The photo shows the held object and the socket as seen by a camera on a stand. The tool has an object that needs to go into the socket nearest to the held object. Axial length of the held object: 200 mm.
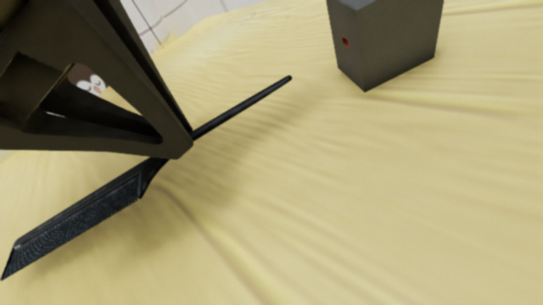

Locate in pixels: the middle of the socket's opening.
[345, 41]
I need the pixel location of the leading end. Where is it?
[291, 76]
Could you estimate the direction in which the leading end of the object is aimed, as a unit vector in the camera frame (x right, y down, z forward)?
[0.87, -0.49, -0.11]
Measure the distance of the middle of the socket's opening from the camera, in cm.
14.6 cm
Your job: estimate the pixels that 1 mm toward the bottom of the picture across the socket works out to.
1.9
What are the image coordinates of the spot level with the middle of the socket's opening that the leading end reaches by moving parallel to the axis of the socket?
[349, 46]
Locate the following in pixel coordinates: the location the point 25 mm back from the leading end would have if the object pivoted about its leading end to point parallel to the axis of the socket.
[251, 97]
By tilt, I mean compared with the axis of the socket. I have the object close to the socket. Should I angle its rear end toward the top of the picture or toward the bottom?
Top
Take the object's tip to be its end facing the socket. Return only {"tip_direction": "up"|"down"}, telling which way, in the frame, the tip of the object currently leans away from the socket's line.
{"tip_direction": "up"}
